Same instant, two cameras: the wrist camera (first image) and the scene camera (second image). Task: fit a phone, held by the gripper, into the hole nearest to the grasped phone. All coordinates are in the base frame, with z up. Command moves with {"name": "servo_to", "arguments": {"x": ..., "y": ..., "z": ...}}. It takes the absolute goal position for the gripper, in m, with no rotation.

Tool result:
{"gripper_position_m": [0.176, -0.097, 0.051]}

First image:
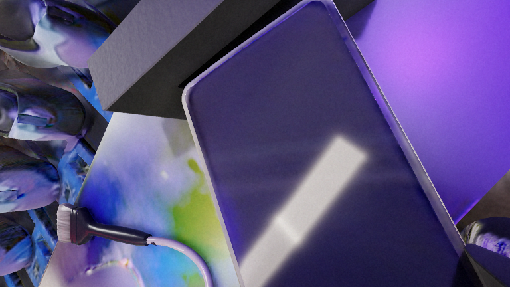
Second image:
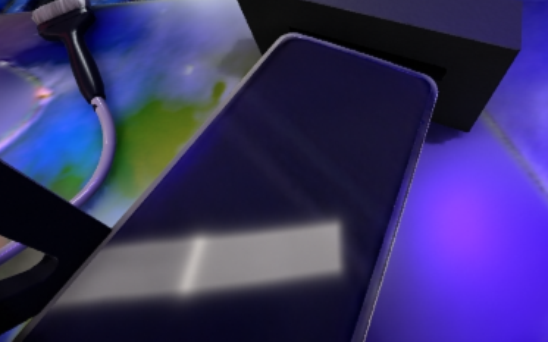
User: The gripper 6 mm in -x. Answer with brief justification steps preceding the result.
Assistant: Now at [0.176, -0.097, 0.051]
Move by [-0.006, 0.000, 0.000]
x: 0.176 - 0.006 = 0.170
y: -0.097 + 0.000 = -0.097
z: 0.051 + 0.000 = 0.051
=> {"name": "servo_to", "arguments": {"x": 0.170, "y": -0.097, "z": 0.051}}
